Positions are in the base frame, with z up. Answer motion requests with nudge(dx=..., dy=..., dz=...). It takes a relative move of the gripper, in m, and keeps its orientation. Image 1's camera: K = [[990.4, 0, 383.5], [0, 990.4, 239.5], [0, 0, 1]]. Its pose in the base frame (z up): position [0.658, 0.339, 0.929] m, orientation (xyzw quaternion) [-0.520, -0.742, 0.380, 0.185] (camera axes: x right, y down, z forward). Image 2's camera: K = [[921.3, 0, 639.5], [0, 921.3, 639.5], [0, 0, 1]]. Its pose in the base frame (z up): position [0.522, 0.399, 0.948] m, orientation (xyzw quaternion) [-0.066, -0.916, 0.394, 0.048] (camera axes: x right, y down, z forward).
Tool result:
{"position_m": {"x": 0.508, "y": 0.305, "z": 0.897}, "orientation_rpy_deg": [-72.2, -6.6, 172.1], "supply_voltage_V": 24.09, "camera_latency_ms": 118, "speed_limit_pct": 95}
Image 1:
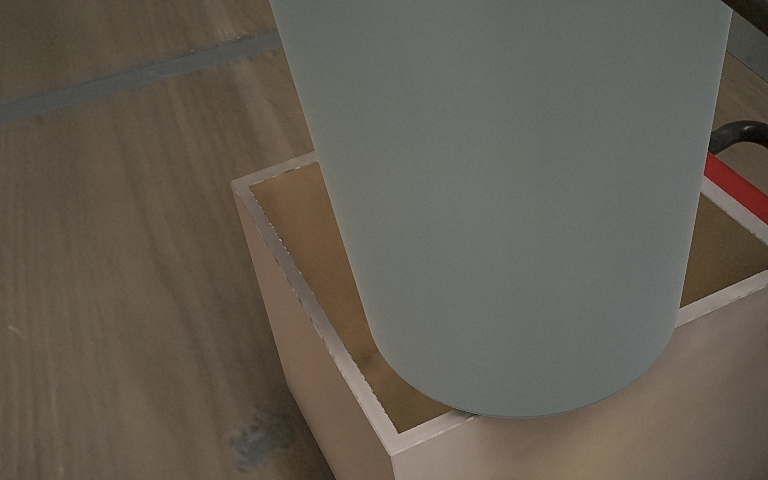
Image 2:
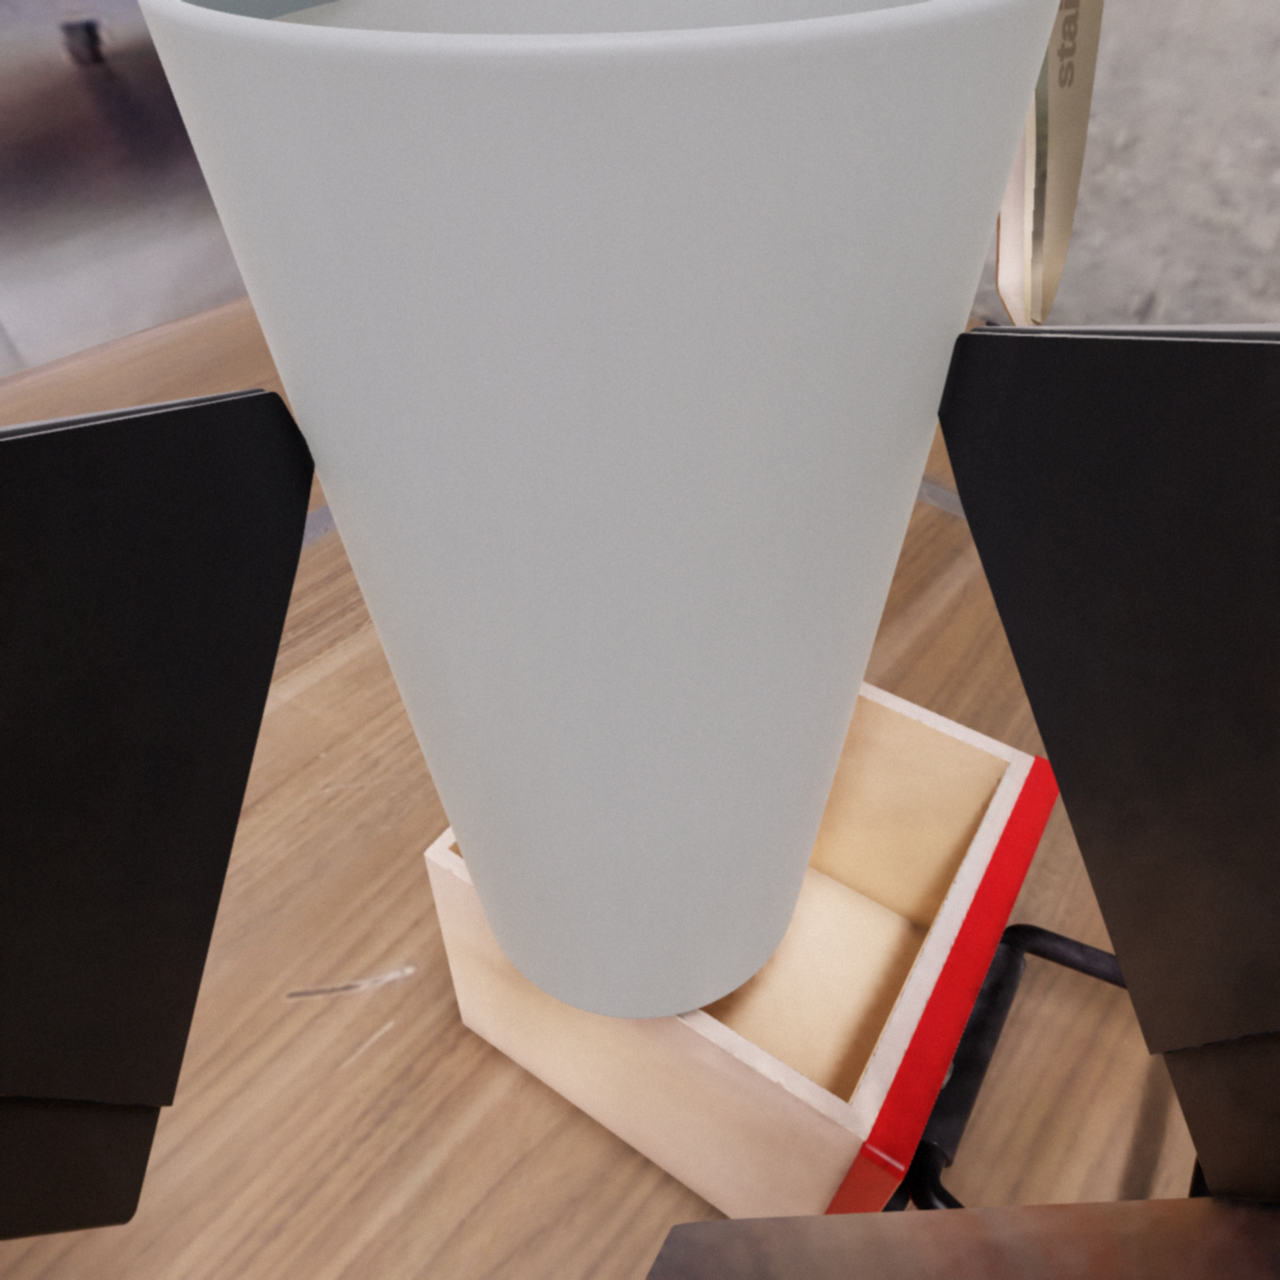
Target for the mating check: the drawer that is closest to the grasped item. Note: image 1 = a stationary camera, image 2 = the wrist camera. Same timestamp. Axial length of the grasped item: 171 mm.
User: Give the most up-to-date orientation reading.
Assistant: [-72.2, -6.6, 172.1]
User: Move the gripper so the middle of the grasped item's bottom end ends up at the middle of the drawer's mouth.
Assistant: nudge(dx=-0.029, dy=-0.017, dz=-0.004)
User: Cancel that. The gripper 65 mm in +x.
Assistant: nudge(dx=0.065, dy=0.000, dz=0.000)
